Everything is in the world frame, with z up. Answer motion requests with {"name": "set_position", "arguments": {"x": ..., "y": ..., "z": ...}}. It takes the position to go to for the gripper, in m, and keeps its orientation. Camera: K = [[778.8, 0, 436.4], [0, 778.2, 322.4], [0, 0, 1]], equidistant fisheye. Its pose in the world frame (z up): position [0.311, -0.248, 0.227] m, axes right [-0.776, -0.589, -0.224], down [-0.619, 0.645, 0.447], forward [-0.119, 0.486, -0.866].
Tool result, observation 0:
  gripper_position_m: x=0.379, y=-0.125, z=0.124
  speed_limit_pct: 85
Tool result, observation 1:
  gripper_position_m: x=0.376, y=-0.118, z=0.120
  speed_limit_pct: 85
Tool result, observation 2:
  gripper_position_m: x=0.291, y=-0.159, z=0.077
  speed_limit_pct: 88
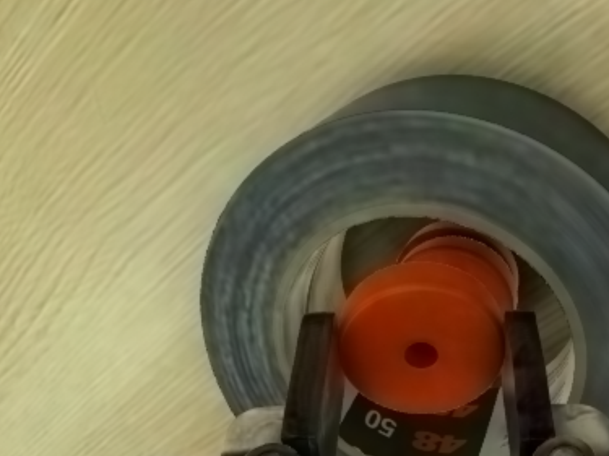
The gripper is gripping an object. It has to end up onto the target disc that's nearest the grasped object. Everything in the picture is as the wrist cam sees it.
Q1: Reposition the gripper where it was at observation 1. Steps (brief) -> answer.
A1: Now at x=0.291, y=-0.159, z=0.077
Move by x=0.085, y=0.041, z=0.043
x: 0.291 + 0.085 = 0.376
y: -0.159 + 0.041 = -0.118
z: 0.077 + 0.043 = 0.120
Final answer: {"name": "set_position", "arguments": {"x": 0.376, "y": -0.118, "z": 0.120}}
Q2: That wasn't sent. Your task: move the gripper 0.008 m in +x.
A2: {"name": "set_position", "arguments": {"x": 0.299, "y": -0.159, "z": 0.077}}
